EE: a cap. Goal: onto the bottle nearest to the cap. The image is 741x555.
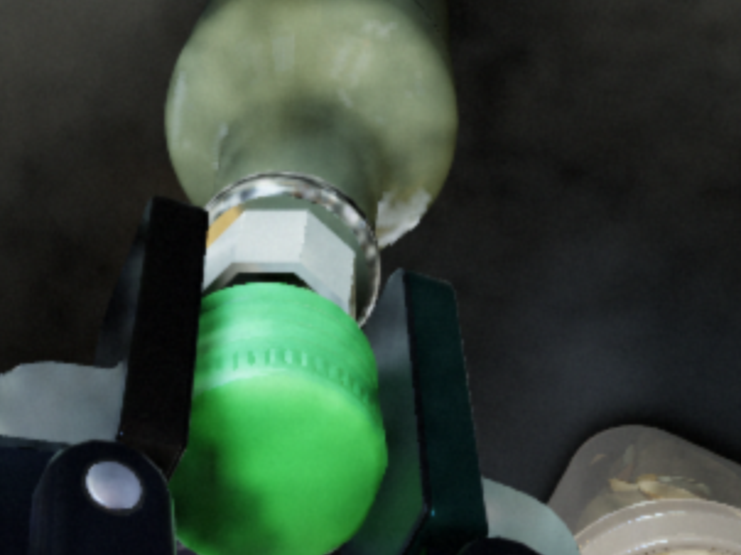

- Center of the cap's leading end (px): (261, 373)
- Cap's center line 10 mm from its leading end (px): (264, 431)
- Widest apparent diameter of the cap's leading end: 225 px
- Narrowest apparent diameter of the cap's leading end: 190 px
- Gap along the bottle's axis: 0.0083 m
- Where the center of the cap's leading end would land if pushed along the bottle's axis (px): (268, 335)
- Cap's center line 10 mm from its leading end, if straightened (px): (251, 423)

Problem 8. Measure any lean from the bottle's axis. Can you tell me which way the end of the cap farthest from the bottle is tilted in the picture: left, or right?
Right

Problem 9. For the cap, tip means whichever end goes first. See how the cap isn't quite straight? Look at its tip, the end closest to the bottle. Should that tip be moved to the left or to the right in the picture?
Right

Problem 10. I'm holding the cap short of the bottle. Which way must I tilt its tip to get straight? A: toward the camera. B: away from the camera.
B

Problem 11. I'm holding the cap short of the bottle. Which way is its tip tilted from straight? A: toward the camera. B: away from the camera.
A
